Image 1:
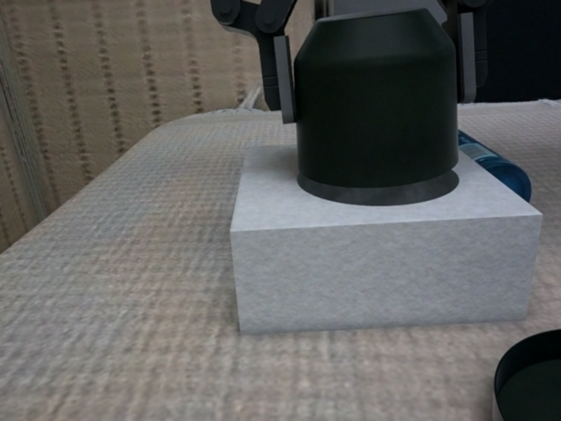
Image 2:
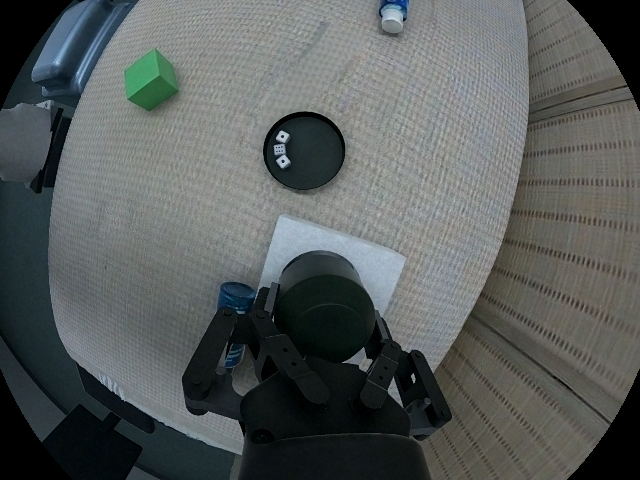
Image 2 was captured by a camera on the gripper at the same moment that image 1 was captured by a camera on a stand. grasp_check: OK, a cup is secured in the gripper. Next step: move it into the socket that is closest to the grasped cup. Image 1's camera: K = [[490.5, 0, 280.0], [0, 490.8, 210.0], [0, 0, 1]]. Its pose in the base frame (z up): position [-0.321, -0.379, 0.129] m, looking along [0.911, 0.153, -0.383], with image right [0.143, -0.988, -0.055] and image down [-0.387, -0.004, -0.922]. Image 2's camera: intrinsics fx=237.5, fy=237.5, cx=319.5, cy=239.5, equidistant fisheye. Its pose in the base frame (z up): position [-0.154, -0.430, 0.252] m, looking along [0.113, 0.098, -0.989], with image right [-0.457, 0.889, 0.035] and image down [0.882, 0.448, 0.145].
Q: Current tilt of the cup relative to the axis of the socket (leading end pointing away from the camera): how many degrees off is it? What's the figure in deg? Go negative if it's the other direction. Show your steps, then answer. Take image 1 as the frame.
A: If it were straight, the cup would be seen about 73° from end-on
It's seen about 72° from end-on
Its back end leans 73 - 72 = 1° toward the camera, so its leading end points away from the camera
Final answer: 1

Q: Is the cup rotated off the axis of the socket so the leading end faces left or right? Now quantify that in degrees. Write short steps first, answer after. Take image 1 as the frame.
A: Leading end at (375, 159)
50 mm back along its center line: (371, 52)
If it were straight, that would be at (377, 52)
The difference has a component of 6.0 px left
At about 2.28 px/mm, that's 6.0 / 2.28 = 2.6 mm
Its back end leans asin(2.6 / 50) = 3° that way, so its leading end points right
Final answer: 3 deg right

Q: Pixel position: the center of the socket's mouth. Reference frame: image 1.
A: (375, 176)

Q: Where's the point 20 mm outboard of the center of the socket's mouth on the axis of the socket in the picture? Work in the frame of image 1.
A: (376, 136)

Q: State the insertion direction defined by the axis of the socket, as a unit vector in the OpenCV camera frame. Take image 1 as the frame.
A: [0.06, 0.92, 0.38]

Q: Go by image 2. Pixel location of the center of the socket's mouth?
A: (319, 292)

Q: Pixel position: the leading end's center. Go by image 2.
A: (319, 296)

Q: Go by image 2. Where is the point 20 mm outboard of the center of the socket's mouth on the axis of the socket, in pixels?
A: (320, 300)

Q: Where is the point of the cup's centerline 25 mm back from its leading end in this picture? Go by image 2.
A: (322, 309)

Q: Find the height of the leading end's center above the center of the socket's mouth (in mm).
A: 8.1

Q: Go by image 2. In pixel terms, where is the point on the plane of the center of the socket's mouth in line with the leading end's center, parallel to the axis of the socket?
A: (319, 293)

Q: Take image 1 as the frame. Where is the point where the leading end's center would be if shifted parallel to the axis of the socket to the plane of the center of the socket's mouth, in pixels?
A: (375, 175)

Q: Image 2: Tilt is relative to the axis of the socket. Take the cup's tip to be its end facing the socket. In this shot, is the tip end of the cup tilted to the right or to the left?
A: It's tilted to the left.

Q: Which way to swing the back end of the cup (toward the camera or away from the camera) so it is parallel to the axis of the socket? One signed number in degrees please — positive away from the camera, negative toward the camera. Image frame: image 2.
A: -1
